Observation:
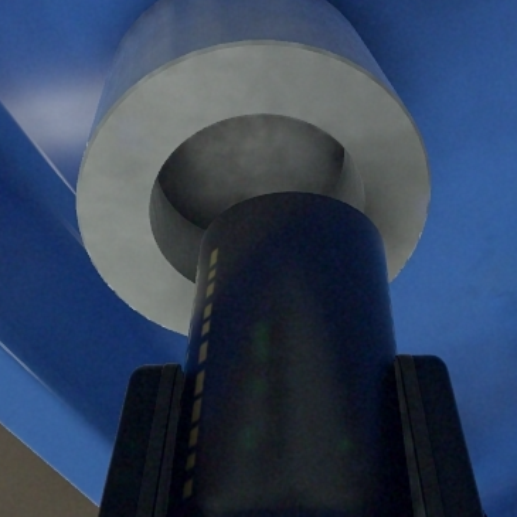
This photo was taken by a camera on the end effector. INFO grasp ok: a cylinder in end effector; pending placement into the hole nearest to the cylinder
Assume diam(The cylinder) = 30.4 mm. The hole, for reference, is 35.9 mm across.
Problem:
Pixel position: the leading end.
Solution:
(292, 253)
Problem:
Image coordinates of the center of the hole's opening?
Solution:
(258, 212)
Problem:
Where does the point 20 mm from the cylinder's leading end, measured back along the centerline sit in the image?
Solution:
(291, 358)
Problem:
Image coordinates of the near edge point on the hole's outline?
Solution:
(240, 115)
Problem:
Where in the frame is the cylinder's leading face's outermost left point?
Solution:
(202, 259)
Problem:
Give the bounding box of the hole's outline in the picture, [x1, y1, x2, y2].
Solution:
[149, 114, 364, 297]
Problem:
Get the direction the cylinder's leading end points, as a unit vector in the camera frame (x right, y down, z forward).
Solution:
[0.01, -0.68, 0.73]
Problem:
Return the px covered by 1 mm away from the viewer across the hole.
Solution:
5.1
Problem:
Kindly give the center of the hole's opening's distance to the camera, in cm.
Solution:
11.7 cm
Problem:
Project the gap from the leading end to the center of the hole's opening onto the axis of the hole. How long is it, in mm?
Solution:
4.3 mm
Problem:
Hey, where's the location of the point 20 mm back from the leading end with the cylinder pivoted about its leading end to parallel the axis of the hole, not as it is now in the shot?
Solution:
(309, 335)
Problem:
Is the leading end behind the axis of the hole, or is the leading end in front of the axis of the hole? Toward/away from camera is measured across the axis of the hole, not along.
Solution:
behind
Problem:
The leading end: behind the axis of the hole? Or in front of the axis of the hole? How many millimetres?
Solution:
6.3 mm behind
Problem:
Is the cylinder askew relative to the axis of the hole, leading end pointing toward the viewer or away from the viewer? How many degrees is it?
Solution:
12° toward
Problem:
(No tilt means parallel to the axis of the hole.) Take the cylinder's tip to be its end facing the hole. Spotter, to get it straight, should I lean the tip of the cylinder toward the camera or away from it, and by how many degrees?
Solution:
Away from the camera, 12°
